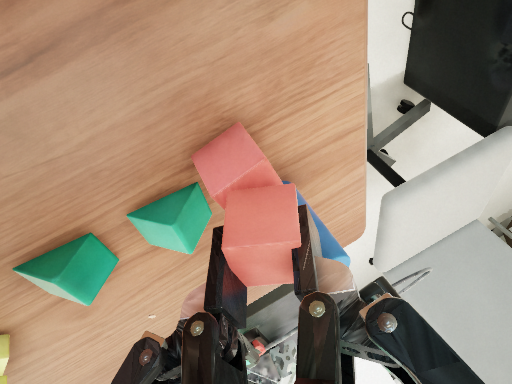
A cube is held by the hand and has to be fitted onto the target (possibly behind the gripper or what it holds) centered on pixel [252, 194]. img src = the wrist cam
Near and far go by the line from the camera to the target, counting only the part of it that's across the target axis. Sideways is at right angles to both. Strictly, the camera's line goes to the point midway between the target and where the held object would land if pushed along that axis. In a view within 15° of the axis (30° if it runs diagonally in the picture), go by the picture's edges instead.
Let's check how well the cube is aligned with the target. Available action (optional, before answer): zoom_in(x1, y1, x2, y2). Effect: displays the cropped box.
zoom_in(210, 140, 370, 300)
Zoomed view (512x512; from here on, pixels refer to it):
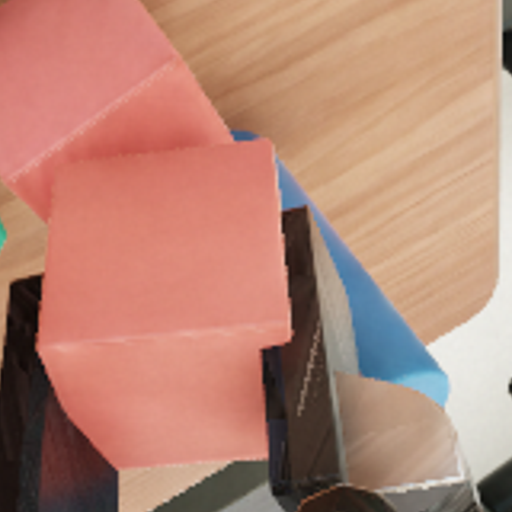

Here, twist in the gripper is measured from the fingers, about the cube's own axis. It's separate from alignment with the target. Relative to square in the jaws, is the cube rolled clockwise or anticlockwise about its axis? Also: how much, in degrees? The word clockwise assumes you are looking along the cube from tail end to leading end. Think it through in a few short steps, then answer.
Across its leading end, its midline runs from [77, 232] to [282, 210]
Square in the fingers, that would run from [84, 246] to [278, 195]
So it's rolled about 12° clockwise
So: Clockwise, 12°

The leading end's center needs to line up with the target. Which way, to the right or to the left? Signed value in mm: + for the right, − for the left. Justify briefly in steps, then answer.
Leading end at [178, 221], target at [136, 174]
Gap along the axis ≈ 10.0 mm
Pushed straight on, it lands at [147, 173]
Its miss has a component of 10.3 px to the right
Scale that way ≈ 6.96 px/mm
Offset = 10.3 / 6.96 = 1.5 mm
So: -1.5

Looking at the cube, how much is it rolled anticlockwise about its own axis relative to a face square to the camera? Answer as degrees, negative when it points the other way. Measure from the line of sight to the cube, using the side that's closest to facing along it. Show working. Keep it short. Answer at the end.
Across its leading end, its midline runs from [77, 232] to [282, 210]
Square to the camera, that would run from [75, 224] to [282, 219]
So it's rolled about 7° anticlockwise
So: 7

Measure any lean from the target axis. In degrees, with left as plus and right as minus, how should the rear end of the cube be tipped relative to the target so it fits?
-24°

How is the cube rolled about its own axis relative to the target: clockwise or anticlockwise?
Clockwise

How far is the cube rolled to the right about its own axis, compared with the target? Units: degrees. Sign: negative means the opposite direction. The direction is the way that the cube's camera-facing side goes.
16

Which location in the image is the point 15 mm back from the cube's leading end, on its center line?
[180, 310]

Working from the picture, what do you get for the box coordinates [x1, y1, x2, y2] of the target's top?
[1, 55, 252, 275]

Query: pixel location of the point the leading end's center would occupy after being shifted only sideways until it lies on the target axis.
[166, 222]
